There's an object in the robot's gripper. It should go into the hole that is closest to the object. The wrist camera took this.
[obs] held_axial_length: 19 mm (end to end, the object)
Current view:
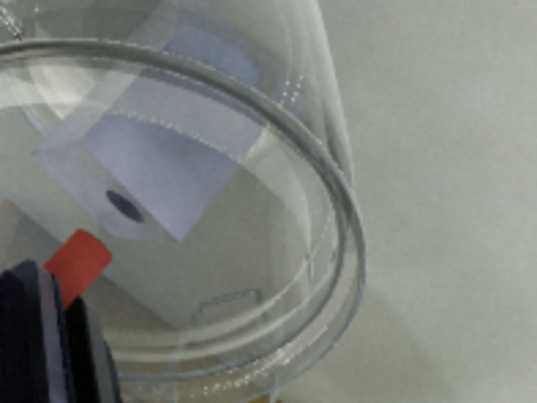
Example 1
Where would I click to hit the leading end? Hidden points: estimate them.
(96, 243)
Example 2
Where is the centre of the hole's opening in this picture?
(124, 206)
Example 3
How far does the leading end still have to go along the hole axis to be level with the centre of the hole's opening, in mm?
11 mm
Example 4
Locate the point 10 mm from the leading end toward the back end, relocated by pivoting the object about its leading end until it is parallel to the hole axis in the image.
(63, 280)
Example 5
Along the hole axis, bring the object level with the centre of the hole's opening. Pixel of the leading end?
(128, 205)
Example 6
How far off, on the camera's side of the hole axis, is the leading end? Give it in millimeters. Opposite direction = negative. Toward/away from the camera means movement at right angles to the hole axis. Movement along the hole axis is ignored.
3
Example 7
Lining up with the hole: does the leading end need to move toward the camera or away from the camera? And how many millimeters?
3 mm away
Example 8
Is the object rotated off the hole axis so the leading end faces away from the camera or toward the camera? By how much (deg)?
0 deg
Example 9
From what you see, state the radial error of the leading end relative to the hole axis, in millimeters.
3
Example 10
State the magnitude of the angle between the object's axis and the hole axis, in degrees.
0
